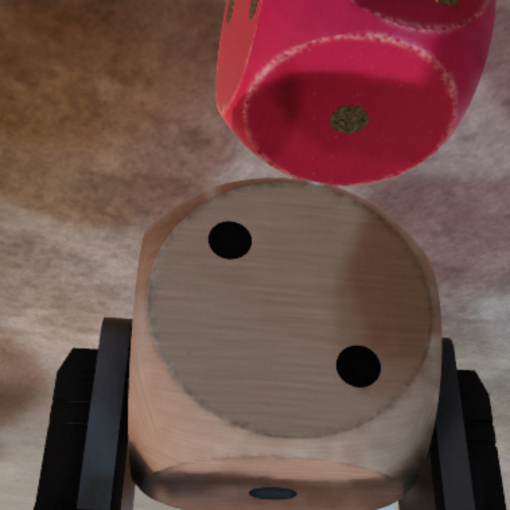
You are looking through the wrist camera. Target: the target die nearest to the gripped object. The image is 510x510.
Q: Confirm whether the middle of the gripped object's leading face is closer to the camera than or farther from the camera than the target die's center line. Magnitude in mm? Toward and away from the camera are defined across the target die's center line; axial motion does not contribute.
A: 1.4 mm closer

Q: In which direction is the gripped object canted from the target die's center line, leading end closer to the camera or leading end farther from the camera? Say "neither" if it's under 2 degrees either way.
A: neither

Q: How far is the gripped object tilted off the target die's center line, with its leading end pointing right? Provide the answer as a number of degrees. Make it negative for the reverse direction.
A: 0.5

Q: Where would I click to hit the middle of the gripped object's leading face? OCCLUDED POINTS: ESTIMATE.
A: (278, 247)

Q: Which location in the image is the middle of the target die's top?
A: (348, 120)

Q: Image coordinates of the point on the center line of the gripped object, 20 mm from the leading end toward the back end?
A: (276, 339)

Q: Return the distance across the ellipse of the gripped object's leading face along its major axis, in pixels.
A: 246

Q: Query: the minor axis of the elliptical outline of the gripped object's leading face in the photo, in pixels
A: 132

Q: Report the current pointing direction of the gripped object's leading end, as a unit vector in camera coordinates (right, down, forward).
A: [0.01, -0.93, 0.37]

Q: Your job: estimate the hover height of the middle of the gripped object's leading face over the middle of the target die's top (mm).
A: 33.1

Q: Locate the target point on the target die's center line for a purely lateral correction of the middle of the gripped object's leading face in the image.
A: (351, 250)

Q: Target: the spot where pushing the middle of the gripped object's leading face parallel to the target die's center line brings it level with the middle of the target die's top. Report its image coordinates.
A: (280, 116)

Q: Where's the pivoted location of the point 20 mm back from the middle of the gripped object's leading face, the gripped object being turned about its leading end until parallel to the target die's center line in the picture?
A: (277, 337)

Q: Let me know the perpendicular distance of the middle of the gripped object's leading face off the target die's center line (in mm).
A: 14.7
